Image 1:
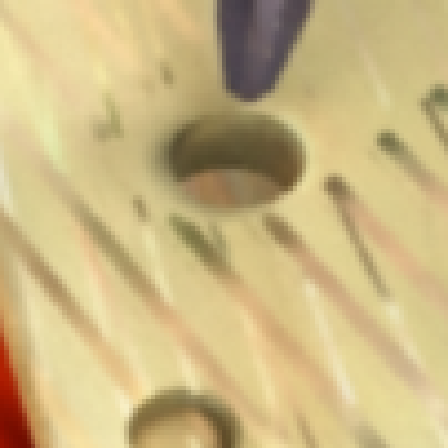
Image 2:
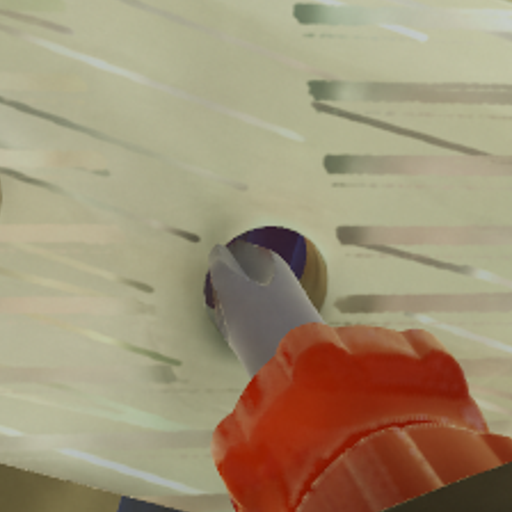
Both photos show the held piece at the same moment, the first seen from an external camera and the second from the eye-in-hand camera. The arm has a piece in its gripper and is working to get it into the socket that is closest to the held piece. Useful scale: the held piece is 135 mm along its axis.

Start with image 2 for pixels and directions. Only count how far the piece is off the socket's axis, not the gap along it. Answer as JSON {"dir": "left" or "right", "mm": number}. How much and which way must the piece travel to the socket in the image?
{"dir": "right", "mm": 5}

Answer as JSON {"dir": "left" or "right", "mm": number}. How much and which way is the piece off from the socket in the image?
{"dir": "left", "mm": 5}

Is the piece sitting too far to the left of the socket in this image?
Yes

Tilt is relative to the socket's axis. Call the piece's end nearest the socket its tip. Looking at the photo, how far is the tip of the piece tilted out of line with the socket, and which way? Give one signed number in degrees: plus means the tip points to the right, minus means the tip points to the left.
2°

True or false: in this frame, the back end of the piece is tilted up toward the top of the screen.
True

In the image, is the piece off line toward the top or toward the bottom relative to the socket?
Toward the top

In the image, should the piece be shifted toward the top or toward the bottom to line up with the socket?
Toward the bottom
